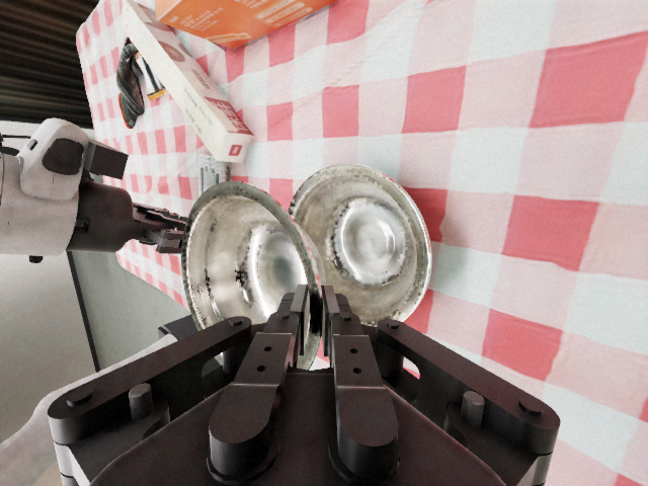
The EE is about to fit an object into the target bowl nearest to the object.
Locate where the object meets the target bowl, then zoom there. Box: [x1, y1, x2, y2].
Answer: [210, 80, 510, 380]
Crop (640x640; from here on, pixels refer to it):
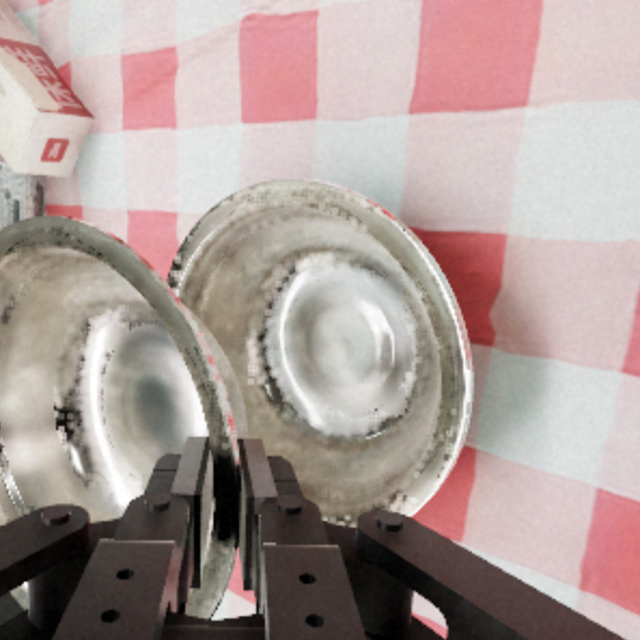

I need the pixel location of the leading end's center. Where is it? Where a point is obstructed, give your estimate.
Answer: (159, 411)

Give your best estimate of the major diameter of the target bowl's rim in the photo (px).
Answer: 329 px

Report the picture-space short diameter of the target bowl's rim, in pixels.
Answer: 263 px

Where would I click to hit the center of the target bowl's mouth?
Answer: (285, 366)

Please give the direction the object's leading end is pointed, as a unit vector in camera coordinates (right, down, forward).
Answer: [0.58, -0.14, 0.80]

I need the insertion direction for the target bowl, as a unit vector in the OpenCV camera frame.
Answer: [0.63, -0.19, 0.75]

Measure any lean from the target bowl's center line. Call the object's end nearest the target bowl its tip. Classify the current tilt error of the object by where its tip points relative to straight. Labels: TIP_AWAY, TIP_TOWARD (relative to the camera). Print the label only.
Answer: TIP_AWAY

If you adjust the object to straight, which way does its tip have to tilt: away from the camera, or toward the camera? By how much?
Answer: Toward the camera, 5 degrees

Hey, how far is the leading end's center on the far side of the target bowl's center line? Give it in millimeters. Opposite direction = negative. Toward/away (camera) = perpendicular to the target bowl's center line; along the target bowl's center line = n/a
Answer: 32.8

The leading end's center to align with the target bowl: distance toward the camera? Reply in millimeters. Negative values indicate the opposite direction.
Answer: 32.8

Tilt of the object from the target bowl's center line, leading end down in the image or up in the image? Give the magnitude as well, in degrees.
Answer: Down, 2°

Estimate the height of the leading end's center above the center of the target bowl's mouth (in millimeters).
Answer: 36.2 mm

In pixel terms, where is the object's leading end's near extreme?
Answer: (232, 384)

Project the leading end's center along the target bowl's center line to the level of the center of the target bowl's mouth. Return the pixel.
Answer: (225, 386)

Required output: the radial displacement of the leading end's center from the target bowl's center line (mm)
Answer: 32.8 mm
